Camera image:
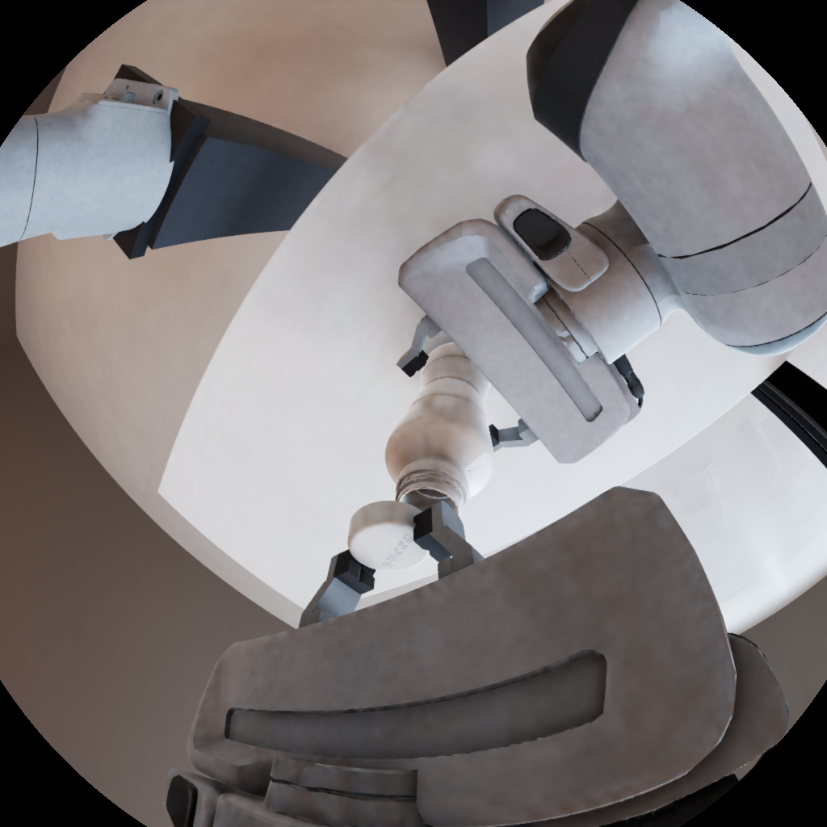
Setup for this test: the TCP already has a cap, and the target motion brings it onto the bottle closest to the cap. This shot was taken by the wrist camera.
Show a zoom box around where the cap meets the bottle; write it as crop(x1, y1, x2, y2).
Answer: crop(290, 410, 500, 620)
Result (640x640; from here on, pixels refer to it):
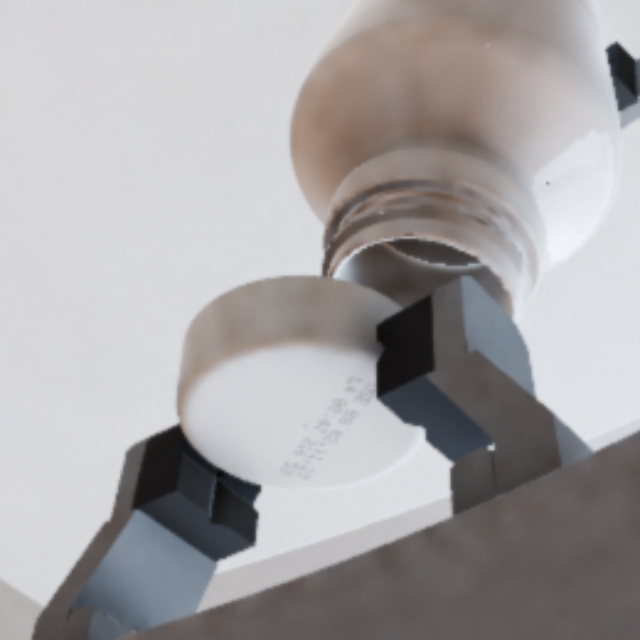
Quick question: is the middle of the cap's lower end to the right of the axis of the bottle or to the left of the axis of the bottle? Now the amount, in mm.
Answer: left, 15.7 mm
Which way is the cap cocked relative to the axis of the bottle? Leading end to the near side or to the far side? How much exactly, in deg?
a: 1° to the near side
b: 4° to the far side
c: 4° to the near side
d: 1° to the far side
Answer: b
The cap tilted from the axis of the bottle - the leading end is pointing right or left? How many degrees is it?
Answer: left, 12°
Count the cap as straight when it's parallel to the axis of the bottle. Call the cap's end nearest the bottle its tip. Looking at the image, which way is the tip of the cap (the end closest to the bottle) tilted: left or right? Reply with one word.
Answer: left
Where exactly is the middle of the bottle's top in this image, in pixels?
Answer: (421,305)
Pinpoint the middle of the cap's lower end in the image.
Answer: (305,361)
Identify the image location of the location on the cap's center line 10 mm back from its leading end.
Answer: (303,409)
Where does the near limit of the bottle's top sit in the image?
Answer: (443,236)
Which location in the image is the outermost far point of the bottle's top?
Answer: (402,364)
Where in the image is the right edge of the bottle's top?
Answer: (516,329)
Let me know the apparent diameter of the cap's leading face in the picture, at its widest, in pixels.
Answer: 246 px
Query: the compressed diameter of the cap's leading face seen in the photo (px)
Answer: 161 px
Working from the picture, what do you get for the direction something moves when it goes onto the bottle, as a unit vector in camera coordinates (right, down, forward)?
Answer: [0.19, -0.50, 0.85]
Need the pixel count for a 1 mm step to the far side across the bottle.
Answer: 4.0
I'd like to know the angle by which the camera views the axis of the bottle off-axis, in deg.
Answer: 47°
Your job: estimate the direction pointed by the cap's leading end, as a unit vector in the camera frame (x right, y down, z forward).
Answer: [-0.03, -0.48, 0.88]
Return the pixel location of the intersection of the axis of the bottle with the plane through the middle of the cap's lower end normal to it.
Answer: (402,386)
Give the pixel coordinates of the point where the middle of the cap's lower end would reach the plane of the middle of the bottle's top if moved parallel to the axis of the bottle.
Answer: (331,282)
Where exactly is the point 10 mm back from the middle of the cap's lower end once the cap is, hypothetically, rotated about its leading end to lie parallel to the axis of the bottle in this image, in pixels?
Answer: (289,409)
